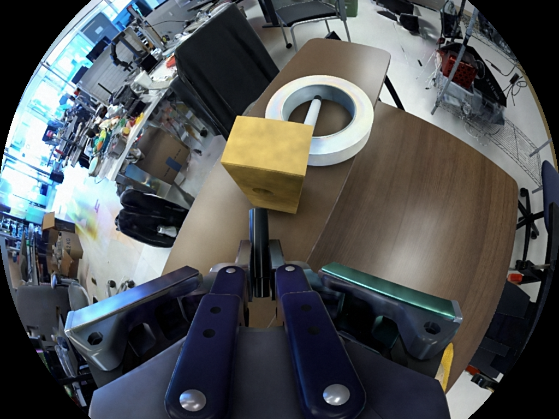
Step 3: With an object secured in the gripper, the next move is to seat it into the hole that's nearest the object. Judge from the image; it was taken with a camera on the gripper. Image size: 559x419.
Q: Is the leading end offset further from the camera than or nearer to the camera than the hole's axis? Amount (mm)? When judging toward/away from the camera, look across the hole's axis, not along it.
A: Unclear from this view: somewhere between 6.0 mm nearer and 6.0 mm further. A closer look or another angle would help.
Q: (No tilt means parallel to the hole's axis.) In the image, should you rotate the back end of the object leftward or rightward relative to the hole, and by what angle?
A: Leftward, 13.6°
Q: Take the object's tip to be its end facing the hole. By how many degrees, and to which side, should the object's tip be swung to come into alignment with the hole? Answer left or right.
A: 13.6 degrees, right
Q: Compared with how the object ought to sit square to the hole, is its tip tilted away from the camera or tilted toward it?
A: Away from the camera
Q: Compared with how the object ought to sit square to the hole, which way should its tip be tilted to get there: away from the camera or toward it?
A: Toward it
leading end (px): (258, 210)
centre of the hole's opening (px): (263, 192)
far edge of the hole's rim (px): (262, 194)
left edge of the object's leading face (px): (249, 210)
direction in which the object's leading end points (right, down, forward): [-0.05, -0.95, 0.32]
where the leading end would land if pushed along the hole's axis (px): (263, 191)
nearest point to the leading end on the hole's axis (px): (258, 211)
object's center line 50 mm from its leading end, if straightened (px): (242, 286)
